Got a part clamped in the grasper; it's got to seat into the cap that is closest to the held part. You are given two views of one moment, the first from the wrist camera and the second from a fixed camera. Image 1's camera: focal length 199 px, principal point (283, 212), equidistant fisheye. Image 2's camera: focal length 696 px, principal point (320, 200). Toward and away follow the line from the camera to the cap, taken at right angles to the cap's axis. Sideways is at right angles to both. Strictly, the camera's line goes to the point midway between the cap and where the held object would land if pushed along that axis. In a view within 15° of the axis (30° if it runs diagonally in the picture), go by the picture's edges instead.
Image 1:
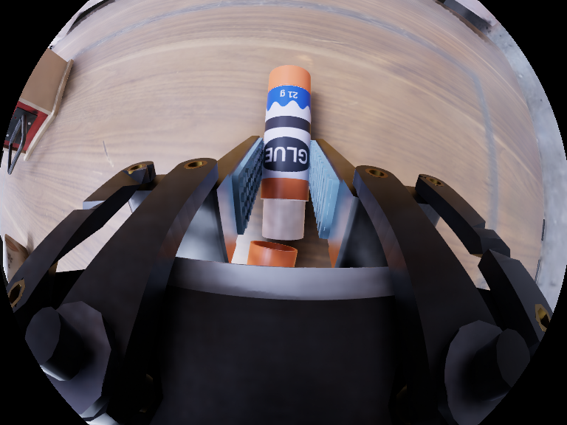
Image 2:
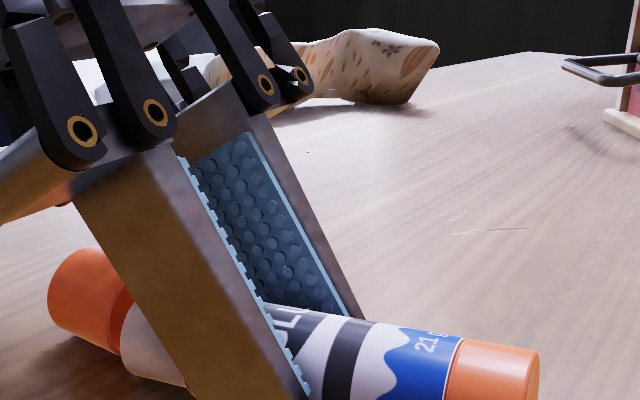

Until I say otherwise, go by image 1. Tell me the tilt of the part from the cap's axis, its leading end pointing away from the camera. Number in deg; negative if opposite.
+5

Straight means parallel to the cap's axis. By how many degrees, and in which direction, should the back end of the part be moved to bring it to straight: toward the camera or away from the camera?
5°, away from the camera

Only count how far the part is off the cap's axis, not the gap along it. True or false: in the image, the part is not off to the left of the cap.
True

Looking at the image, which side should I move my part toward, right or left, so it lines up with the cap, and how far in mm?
Left, 3.7 mm

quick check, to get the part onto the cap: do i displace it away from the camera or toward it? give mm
toward the camera, 2.6 mm

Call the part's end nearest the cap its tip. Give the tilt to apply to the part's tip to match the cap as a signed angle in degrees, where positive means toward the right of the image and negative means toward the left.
-8°

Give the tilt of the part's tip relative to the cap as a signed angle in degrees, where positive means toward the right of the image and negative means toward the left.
+8°

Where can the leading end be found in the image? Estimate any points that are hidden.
(282, 236)

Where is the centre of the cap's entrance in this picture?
(274, 245)

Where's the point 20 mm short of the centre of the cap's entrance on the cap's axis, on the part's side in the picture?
(280, 209)

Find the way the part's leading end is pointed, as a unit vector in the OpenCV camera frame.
[-0.05, 1.00, 0.05]

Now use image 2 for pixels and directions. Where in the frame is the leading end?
(148, 332)

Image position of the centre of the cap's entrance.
(143, 311)

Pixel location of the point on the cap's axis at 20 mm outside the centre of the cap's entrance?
(198, 334)

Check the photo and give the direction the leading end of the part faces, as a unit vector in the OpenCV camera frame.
[-0.91, -0.10, 0.41]

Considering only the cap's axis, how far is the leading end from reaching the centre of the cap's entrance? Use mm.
5.8 mm

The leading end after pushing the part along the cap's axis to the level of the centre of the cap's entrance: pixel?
(133, 325)

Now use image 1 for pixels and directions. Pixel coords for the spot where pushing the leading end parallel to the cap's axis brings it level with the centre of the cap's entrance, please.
(280, 246)

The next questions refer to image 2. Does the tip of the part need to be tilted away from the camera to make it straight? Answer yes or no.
yes

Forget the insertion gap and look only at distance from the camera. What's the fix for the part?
Move it away from the camera.

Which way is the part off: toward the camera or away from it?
Toward the camera, 1.3 mm.
